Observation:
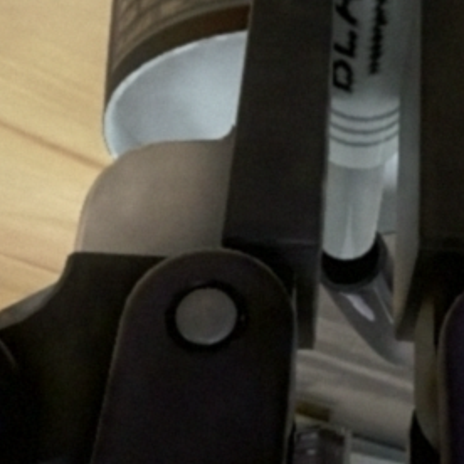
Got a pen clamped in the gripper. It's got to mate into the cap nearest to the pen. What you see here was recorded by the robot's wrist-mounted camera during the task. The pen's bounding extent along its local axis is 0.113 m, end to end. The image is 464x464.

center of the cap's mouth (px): (348, 255)
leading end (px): (345, 233)
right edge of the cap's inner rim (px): (379, 252)
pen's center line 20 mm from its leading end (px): (353, 158)
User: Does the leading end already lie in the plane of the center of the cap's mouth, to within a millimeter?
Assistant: no
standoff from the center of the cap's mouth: 0.011 m
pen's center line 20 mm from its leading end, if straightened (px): (305, 167)
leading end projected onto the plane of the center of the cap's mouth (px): (364, 263)
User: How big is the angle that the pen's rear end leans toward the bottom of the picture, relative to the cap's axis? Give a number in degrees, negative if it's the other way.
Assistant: -3
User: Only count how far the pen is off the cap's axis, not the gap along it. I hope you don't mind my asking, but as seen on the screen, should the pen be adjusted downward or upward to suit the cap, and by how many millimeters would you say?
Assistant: Upward, 2 mm
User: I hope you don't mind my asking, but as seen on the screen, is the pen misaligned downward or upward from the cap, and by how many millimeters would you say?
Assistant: Downward, 2 mm
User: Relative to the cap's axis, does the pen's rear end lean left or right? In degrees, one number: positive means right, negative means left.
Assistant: 19
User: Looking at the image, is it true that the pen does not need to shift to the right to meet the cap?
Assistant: Yes
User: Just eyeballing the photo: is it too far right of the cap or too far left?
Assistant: It's too far right.
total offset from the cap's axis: 0.003 m
